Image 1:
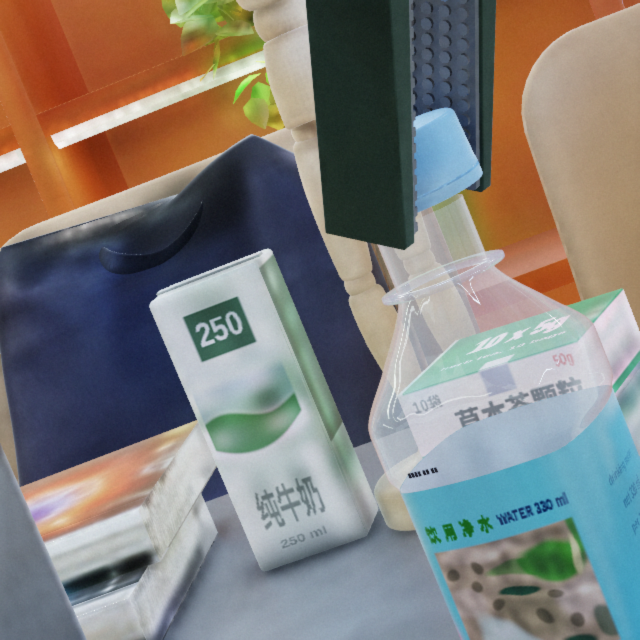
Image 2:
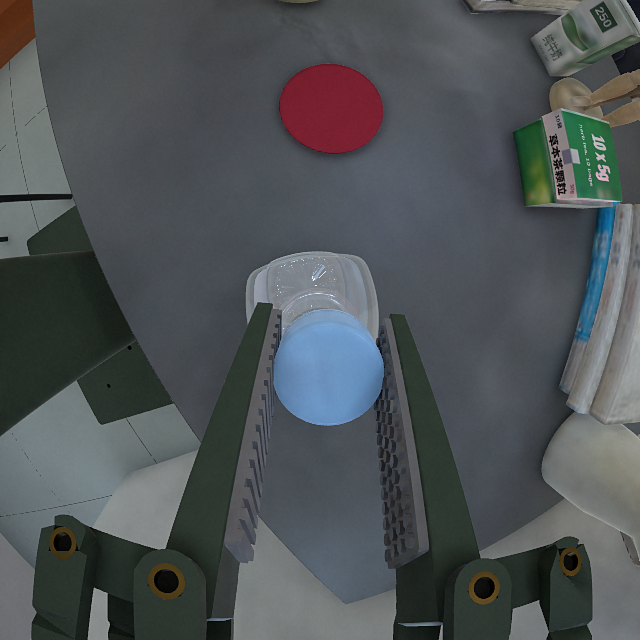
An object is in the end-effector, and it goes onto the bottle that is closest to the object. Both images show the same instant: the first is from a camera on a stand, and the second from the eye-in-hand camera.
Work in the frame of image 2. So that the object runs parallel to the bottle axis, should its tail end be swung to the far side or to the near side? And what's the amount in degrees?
far side, 2 deg

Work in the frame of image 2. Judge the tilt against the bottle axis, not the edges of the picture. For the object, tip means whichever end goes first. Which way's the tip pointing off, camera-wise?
Away from the camera.

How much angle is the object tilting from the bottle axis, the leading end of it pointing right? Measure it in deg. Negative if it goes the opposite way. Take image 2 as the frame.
3

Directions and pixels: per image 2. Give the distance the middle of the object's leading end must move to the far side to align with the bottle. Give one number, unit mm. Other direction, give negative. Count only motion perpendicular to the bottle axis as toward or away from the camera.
-3.5
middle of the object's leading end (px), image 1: (426, 198)
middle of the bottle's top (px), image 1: (441, 274)
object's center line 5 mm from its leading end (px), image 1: (418, 180)
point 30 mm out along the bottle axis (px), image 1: (398, 166)
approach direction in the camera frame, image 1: [0.38, 0.92, 0.14]
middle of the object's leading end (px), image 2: (326, 356)
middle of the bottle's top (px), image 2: (317, 332)
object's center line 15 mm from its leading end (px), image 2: (328, 373)
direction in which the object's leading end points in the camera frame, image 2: [-0.01, -0.20, 0.98]
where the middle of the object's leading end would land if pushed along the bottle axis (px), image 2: (322, 340)
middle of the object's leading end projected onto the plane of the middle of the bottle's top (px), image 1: (455, 268)
